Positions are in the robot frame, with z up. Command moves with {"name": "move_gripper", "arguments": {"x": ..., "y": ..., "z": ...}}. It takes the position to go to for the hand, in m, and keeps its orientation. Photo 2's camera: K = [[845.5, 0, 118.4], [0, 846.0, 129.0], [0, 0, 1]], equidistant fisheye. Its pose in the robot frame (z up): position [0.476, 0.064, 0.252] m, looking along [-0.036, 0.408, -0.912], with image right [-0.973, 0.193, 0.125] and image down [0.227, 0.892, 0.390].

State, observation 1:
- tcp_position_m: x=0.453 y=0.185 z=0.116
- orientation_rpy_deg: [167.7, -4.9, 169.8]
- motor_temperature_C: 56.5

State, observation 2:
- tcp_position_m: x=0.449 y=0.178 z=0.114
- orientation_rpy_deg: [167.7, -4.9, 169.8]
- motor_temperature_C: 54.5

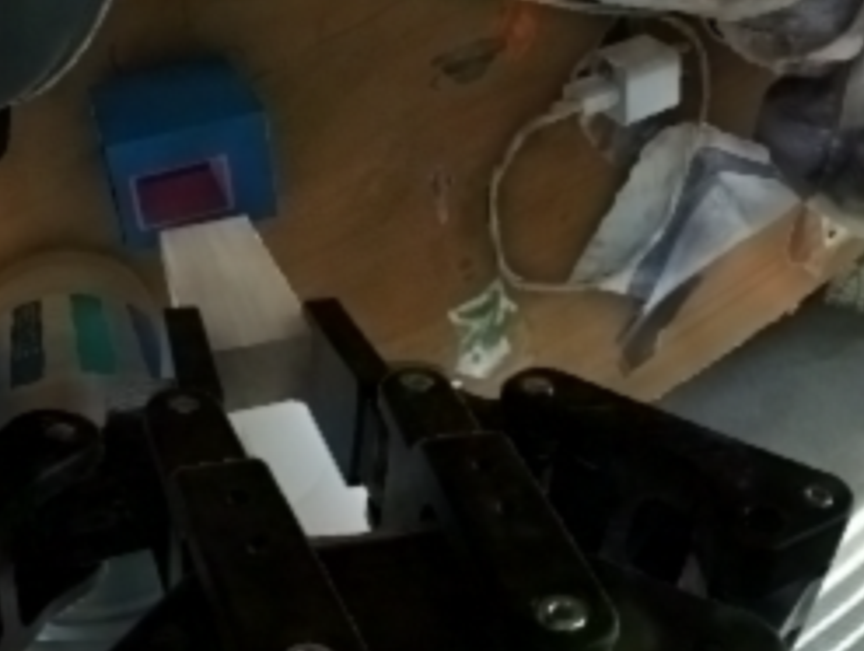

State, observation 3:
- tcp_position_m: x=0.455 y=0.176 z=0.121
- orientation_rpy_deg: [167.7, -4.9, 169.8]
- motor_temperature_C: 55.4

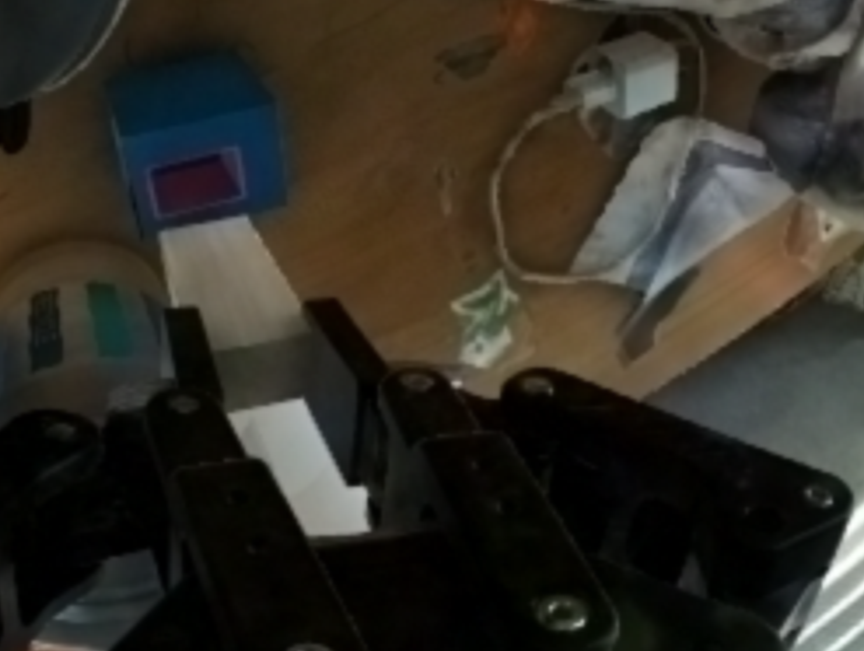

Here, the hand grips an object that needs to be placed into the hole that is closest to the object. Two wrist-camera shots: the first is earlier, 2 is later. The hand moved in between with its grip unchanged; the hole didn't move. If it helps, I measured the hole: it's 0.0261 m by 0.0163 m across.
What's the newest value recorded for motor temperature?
55.4 C

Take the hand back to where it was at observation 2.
{"name": "move_gripper", "arguments": {"x": 0.449, "y": 0.178, "z": 0.114}}
